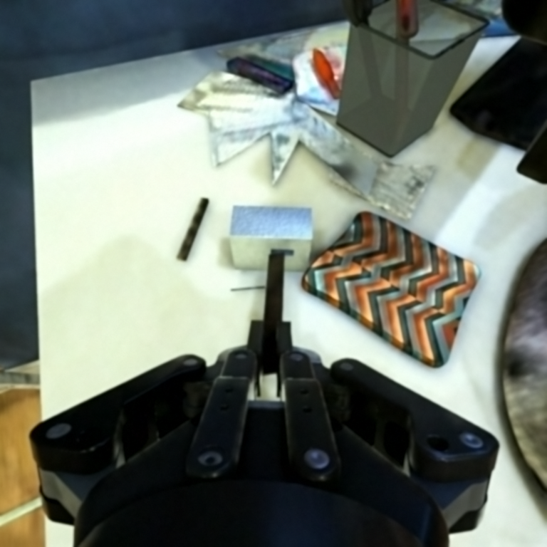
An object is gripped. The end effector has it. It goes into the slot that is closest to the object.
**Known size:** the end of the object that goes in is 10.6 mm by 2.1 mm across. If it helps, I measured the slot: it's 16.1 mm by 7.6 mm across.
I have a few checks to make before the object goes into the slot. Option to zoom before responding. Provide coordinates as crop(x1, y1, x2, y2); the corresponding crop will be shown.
crop(240, 210, 340, 310)
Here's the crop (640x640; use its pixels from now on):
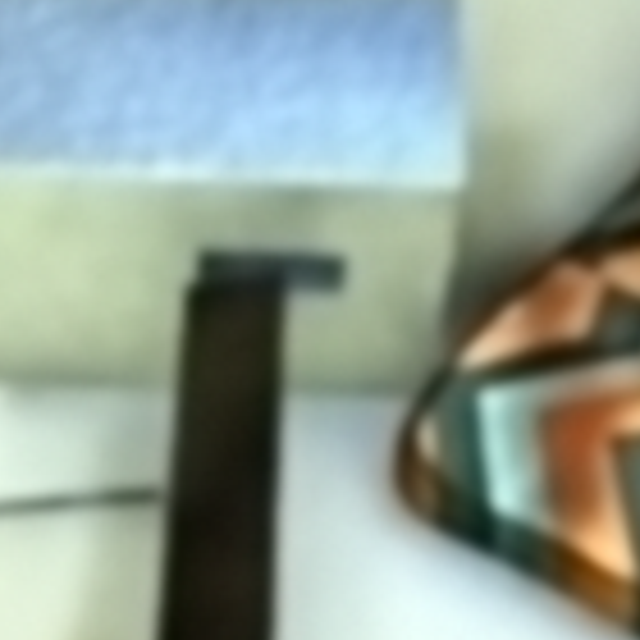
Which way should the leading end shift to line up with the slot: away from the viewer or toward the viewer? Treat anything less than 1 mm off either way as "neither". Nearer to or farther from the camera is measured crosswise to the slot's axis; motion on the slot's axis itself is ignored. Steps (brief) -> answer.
Leading end at (235, 283), slot at (270, 272)
Gap along the axis ≈ 4.9 mm
Pushed straight in, it lands at (237, 244)
Its miss has a component of 26.9 px toward the viewer
Scale that way ≈ 5.35 px/mm
Offset = 26.9 / 5.35 = 5.0 mm
Answer: away
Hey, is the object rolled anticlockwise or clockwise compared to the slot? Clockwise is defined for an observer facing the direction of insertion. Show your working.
Across its leading end, its midline runs from (186, 288) to (285, 278)
Matched to the slot, that would run from (185, 281) to (285, 284)
So it's rolled about 11° anticlockwise
Answer: anticlockwise
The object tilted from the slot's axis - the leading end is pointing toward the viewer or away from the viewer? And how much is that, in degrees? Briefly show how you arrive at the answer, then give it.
Leading end at (235, 283)
30 mm back along its center line: (225, 508)
If it were straight, that would be at (224, 540)
The difference has a component of 27.2 px toward the viewer
At about 4.84 px/mm, that's 27.2 / 4.84 = 5.6 mm
Its back end leans asin(5.6 / 30) = 11° that way, so its leading end points away from the viewer
Answer: away, 11°
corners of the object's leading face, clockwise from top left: (184, 281), (283, 270), (286, 285), (188, 295)
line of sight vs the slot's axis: 56°
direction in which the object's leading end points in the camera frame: [0.04, -0.75, 0.66]
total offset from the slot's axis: 6.2 mm
